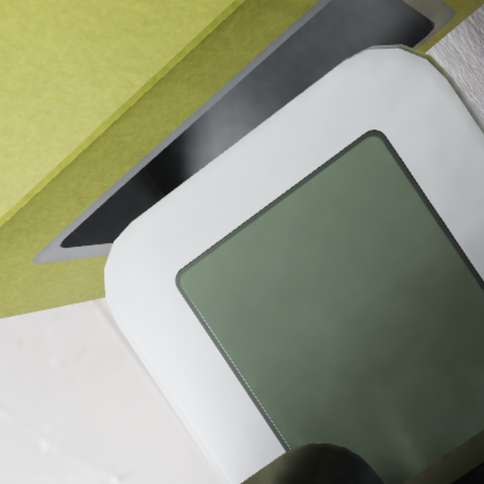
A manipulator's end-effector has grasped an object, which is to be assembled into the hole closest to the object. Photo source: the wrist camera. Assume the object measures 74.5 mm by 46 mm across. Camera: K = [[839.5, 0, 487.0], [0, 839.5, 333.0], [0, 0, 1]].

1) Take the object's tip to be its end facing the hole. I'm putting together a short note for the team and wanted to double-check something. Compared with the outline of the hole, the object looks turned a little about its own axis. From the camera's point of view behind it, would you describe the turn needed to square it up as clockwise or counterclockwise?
Counterclockwise
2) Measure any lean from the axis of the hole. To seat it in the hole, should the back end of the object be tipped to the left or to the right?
right
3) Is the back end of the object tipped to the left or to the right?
left
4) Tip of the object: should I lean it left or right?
Left.
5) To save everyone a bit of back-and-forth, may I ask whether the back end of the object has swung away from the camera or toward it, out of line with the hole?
Toward
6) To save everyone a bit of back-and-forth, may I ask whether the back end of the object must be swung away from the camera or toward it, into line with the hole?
Away
